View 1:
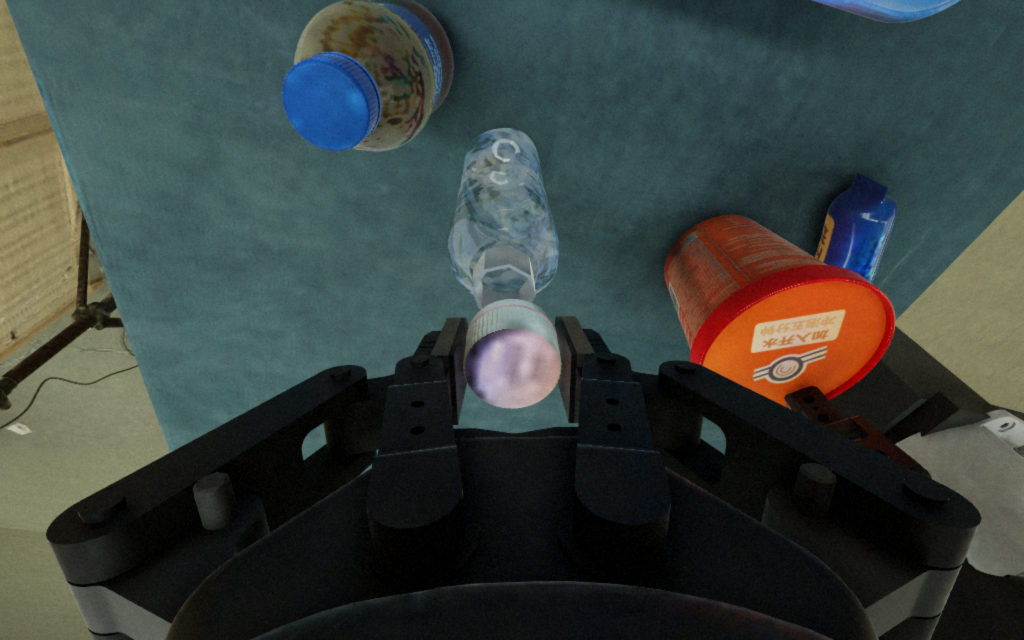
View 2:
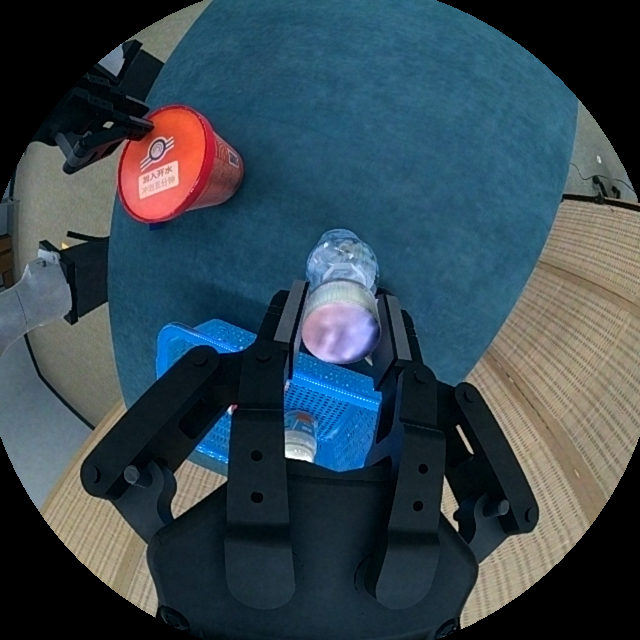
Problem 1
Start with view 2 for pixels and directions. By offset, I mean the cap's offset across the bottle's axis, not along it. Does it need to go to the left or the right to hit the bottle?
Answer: right
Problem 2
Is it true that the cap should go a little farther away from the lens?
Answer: Yes
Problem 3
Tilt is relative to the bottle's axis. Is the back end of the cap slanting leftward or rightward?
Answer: It slants leftward.
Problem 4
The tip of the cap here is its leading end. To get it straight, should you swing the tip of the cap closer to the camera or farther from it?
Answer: farther
